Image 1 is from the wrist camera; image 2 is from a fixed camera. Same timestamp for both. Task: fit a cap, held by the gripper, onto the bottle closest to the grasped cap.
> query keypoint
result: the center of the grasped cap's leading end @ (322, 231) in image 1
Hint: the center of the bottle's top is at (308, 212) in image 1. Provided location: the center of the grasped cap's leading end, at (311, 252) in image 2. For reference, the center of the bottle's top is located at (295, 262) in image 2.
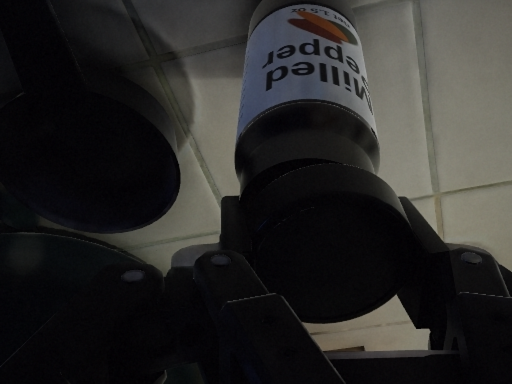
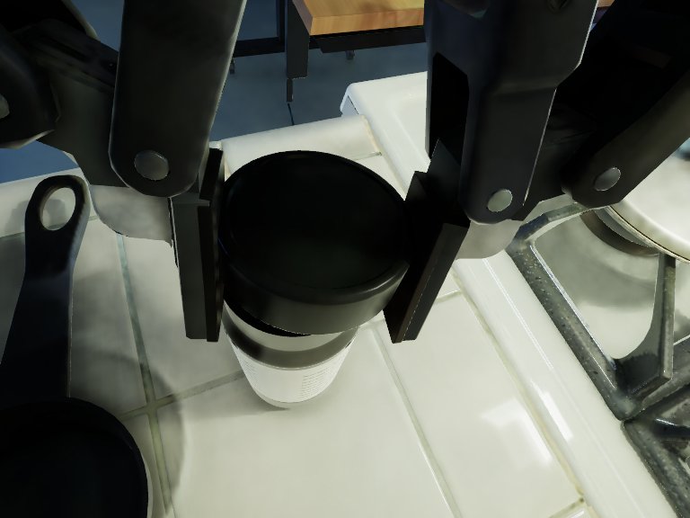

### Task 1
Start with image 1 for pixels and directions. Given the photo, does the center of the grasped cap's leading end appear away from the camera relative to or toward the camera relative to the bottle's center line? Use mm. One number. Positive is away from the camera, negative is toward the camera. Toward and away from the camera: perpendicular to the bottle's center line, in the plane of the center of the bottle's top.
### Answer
1.2
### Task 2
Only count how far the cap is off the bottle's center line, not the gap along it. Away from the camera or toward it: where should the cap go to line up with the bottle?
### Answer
Toward it
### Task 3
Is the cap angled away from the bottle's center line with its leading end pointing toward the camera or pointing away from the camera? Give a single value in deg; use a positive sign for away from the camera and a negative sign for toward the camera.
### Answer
8
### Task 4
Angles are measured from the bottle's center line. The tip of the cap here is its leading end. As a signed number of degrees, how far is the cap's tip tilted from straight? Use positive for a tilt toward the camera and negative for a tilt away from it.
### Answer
-8°
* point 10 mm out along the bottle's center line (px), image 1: (309, 238)
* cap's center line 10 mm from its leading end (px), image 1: (328, 255)
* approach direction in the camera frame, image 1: [0.04, -0.69, 0.73]
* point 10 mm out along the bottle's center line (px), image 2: (295, 242)
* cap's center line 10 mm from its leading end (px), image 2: (317, 225)
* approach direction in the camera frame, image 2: [-0.13, 0.48, 0.87]
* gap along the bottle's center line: 6.5 mm
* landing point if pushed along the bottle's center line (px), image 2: (310, 264)
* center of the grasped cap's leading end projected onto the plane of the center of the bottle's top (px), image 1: (321, 214)
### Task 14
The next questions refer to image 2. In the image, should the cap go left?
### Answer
Yes
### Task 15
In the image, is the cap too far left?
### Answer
No
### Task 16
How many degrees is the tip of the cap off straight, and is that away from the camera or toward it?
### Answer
9°, toward the camera
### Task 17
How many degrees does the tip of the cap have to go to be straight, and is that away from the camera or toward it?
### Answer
9°, away from the camera
